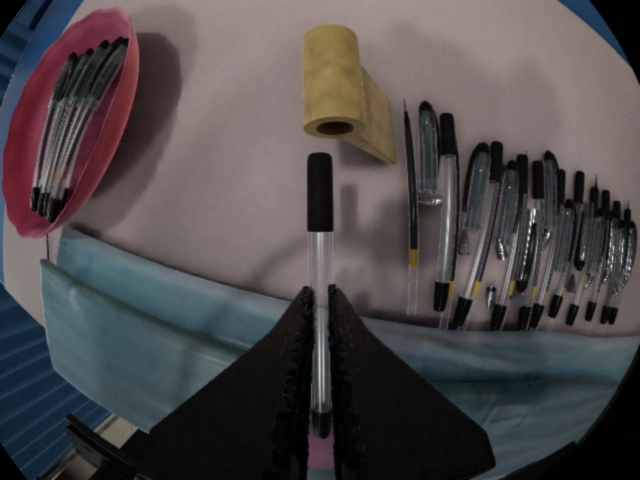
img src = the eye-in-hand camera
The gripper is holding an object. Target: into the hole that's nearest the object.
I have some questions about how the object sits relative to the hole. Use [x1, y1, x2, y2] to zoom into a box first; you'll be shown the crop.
[240, 70, 430, 260]
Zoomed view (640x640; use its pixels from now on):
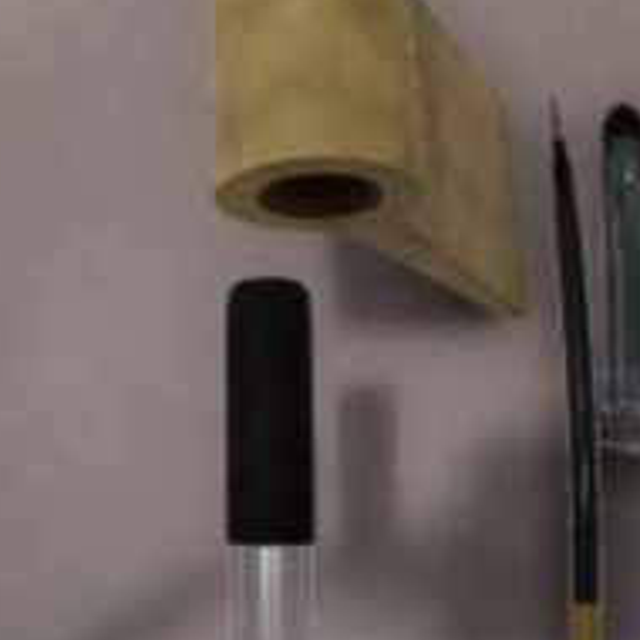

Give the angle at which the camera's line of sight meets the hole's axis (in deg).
69°

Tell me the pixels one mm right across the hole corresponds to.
9.1

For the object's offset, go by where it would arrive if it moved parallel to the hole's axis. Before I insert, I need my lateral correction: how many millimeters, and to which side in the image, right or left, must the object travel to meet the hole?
6.0 mm, right

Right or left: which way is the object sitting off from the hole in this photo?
left

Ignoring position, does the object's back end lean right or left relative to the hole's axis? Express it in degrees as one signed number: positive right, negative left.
-1

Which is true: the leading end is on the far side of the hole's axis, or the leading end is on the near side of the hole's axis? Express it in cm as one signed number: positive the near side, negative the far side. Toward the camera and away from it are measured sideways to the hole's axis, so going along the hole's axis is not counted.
-0.23

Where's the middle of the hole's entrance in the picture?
(319, 197)

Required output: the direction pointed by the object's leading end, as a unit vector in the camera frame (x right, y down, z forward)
[-0.01, -1.00, -0.06]

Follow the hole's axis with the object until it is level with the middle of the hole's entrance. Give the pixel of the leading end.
(265, 206)

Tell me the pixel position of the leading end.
(268, 286)

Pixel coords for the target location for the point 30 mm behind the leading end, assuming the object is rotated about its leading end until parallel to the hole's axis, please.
(276, 558)
